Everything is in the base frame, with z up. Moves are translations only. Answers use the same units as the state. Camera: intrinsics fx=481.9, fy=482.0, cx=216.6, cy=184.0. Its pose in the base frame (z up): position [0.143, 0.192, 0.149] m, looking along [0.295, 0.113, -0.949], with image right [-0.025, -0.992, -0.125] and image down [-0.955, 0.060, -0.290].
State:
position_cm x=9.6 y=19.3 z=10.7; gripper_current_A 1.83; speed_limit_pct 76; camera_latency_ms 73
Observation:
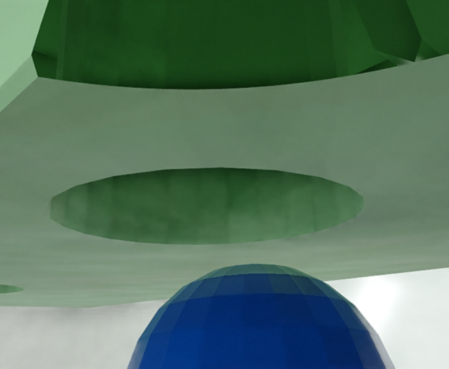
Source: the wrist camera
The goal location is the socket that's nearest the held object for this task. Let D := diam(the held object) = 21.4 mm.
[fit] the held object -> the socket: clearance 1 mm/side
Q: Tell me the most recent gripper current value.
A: 1.83 A

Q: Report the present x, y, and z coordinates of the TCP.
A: x=9.6 y=19.3 z=10.7
